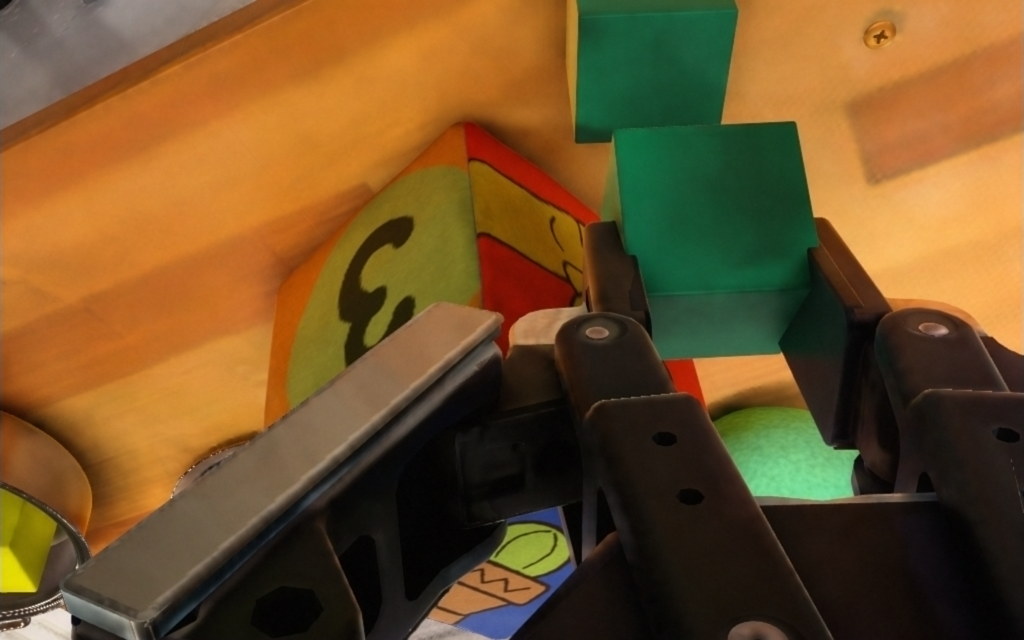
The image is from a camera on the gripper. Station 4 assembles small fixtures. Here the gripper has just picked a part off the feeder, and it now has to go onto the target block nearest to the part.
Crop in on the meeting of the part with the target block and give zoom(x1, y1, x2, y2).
zoom(430, 0, 880, 450)
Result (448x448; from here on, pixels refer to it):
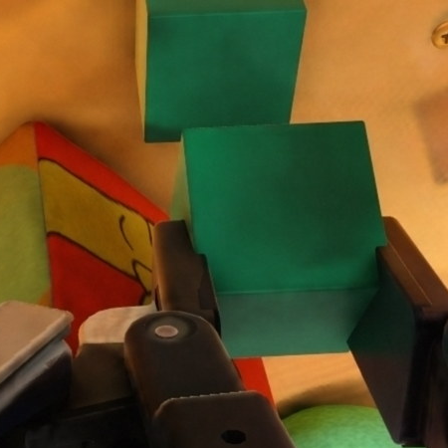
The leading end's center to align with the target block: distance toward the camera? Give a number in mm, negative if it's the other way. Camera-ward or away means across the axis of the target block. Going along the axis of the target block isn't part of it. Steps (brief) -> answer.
Leading end at (259, 170), target block at (221, 81)
Gap along the axis ≈ 28.3 mm
Pushed straight on, it lands at (237, 76)
Its miss has a component of 0.7 px toward the camera
Scale that way ≈ 4.33 px/mm
Offset = 0.7 / 4.33 = 0.2 mm
Answer: -0.2
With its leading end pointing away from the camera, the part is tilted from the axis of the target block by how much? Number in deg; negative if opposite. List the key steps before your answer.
If it were straight, the part would be seen about 41° from end-on
It's seen about 61° from end-on
Its tail end leans 61 - 41 = 20° away from the camera, so its leading end points toward the camera
Answer: -20
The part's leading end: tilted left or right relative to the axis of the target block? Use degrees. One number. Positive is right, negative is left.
5
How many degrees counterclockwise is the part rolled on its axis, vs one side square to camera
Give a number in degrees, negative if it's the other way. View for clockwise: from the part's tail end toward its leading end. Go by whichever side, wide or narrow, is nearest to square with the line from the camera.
-12
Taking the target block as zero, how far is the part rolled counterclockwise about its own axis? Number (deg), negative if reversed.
0
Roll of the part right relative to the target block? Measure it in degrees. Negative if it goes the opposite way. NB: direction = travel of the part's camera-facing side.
0
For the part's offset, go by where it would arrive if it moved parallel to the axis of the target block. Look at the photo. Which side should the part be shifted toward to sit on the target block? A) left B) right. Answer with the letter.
A
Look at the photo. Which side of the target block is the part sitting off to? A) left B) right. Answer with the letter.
B
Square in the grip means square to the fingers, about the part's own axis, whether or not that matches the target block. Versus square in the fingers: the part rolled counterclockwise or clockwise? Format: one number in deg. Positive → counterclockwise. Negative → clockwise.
-1
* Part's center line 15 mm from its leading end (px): (270, 248)
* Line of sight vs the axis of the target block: 35°
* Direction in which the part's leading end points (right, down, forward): [-0.05, -0.93, 0.38]
